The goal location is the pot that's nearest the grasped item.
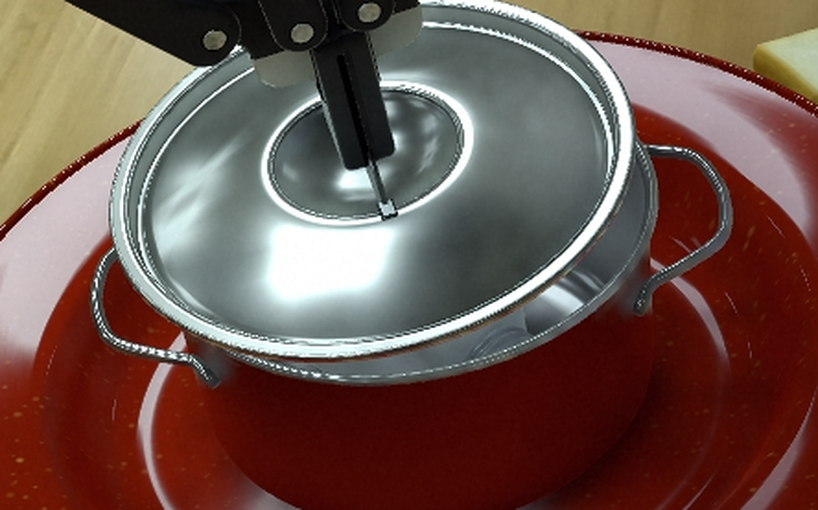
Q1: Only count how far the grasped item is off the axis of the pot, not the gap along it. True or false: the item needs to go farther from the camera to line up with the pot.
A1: True

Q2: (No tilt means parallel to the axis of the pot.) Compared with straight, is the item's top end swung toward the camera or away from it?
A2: The top end is swung toward the camera.

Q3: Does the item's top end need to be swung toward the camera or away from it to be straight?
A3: The top end needs to be swung away from the camera.

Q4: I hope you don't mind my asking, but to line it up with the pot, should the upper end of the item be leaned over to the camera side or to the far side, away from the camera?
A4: Far side

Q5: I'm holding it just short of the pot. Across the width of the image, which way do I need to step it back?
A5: To the right.

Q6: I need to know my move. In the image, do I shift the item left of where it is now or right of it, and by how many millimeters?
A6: Right of it, 5 mm

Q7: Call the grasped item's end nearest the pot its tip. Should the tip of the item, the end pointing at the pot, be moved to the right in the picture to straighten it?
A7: No
